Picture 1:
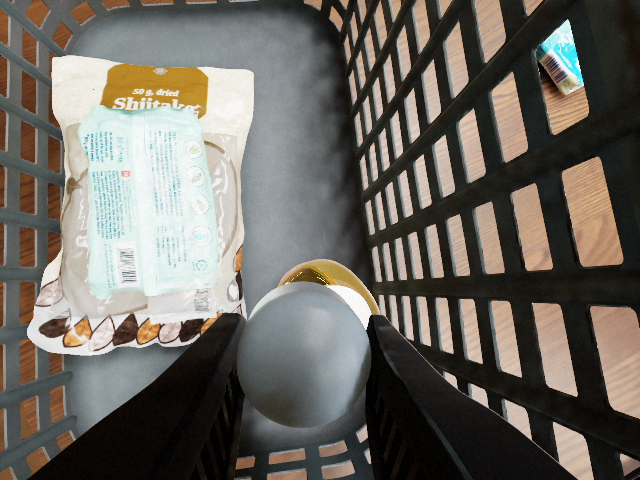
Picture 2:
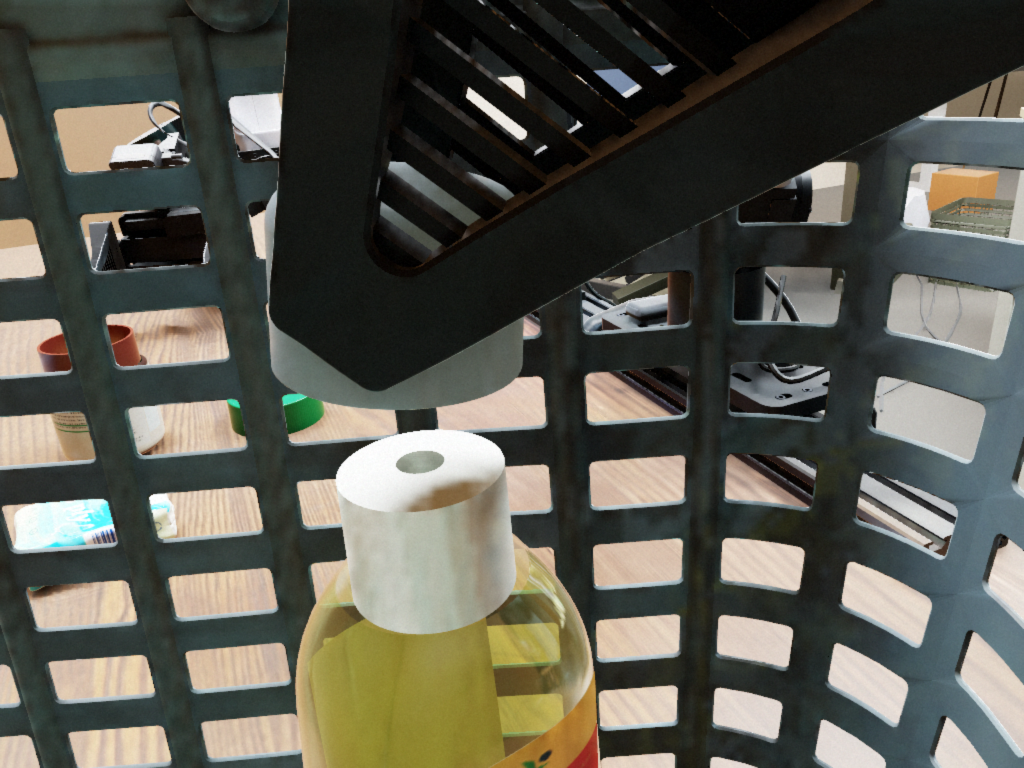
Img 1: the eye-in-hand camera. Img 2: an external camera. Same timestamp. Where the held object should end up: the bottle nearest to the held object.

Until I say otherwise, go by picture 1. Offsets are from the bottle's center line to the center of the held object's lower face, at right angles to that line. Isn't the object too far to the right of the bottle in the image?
No
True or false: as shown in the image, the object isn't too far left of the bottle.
False
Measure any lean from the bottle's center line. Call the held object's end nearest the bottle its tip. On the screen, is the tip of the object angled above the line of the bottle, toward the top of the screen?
Yes
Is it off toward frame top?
No
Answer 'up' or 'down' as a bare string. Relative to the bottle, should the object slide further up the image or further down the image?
up
